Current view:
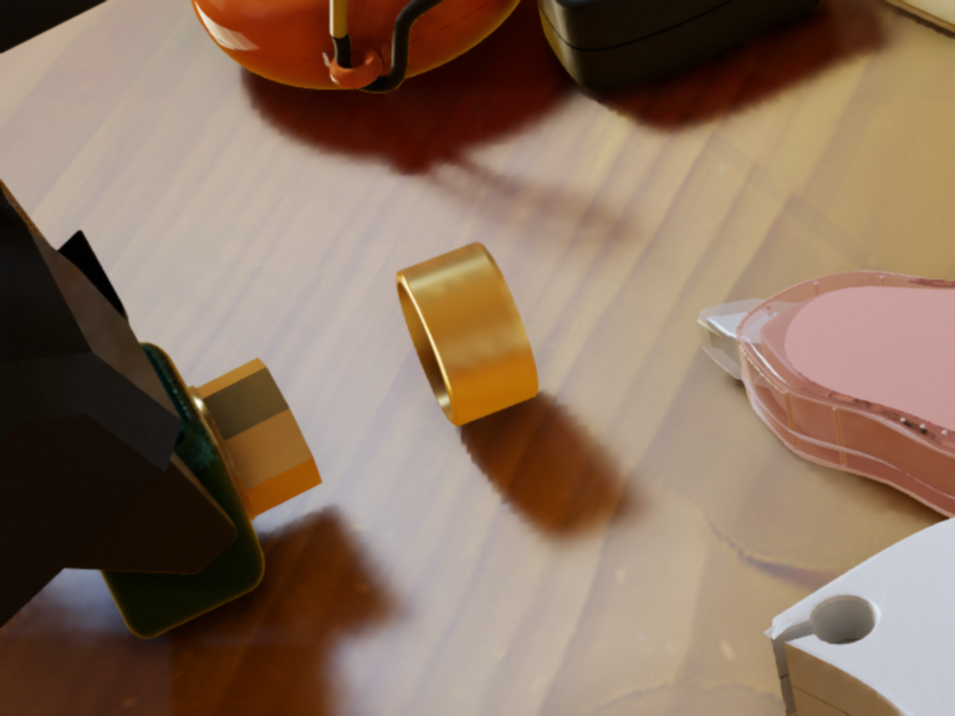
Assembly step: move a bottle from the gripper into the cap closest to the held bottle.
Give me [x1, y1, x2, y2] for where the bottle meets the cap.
[170, 210, 550, 590]
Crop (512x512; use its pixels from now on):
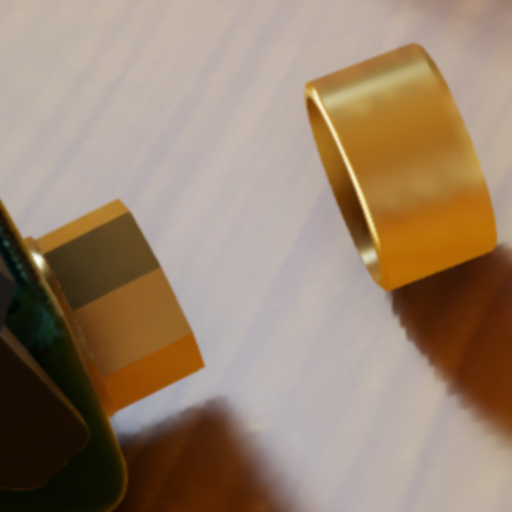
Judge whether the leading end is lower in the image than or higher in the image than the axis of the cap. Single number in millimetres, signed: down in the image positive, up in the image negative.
3.1
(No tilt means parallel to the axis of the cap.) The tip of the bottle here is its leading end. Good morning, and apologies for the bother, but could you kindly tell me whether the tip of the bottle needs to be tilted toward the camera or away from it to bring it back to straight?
Toward
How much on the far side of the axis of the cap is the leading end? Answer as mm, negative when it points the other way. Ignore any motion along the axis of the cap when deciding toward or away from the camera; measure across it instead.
-4.1
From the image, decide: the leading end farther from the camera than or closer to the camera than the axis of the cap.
closer
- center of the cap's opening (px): (342, 188)
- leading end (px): (164, 281)
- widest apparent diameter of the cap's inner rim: 196 px
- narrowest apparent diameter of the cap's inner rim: 21 px
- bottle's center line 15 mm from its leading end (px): (61, 329)
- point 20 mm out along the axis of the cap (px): (205, 241)
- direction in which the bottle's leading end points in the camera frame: [0.89, -0.42, 0.15]
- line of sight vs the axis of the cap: 84°
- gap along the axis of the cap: 27.3 mm
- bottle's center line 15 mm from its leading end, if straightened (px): (58, 321)
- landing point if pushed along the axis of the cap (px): (354, 208)
